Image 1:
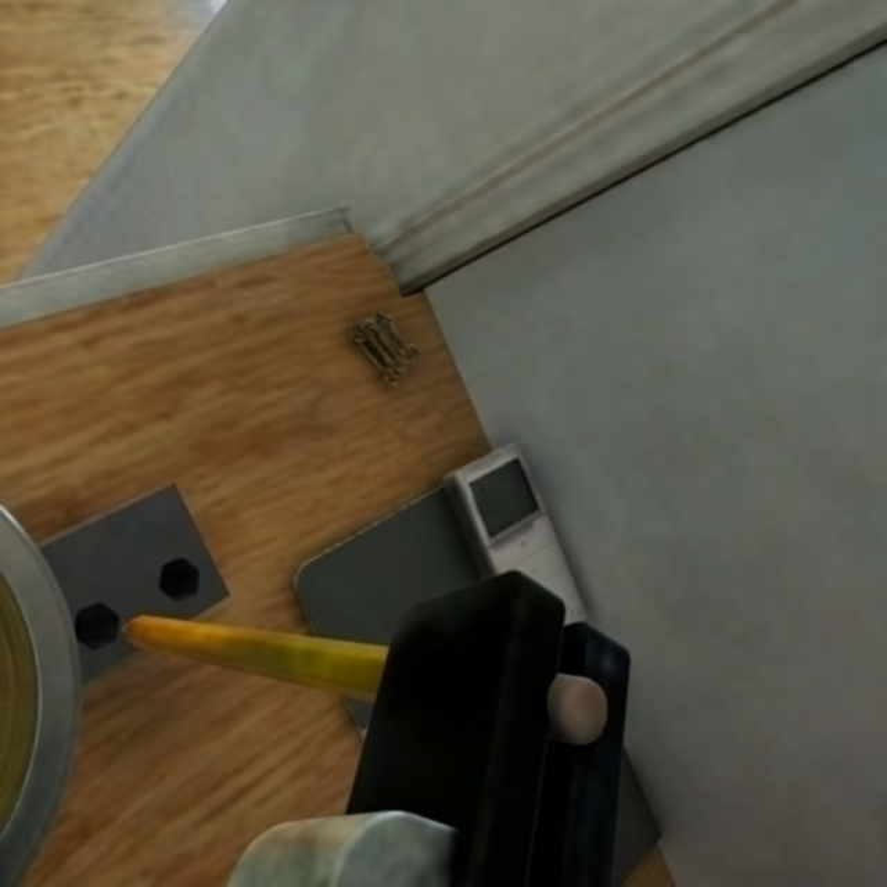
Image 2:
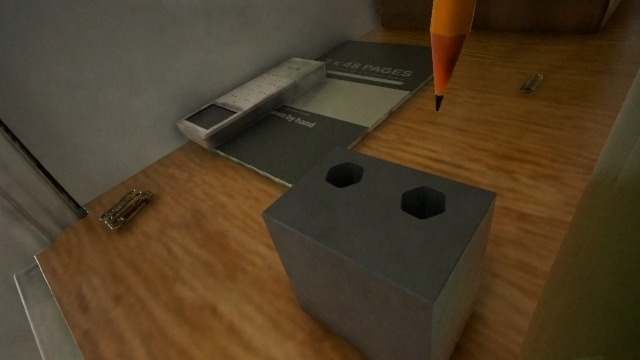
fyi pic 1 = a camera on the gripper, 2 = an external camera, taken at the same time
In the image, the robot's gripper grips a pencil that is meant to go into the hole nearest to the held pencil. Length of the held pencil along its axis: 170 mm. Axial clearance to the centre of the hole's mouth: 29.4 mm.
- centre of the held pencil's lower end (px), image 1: [121, 627]
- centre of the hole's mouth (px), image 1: [96, 626]
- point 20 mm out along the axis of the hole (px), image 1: [121, 624]
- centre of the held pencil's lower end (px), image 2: [437, 110]
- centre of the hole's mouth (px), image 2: [423, 201]
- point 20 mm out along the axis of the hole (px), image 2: [423, 142]
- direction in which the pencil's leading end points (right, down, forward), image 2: [0.10, 0.75, 0.66]
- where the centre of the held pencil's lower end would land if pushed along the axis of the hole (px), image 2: [433, 207]
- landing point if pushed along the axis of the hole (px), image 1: [84, 630]
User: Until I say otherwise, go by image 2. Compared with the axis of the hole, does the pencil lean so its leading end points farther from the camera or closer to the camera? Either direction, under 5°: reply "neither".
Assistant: neither
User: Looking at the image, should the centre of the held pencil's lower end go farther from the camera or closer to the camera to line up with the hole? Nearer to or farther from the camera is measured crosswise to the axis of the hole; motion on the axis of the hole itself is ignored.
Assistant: farther
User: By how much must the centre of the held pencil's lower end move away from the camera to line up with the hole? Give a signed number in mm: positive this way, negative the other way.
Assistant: 2.0
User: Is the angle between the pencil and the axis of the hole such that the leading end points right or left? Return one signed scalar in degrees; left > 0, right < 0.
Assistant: 5
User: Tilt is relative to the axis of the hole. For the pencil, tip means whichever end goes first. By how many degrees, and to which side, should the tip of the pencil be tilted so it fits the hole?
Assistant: 5° to the right
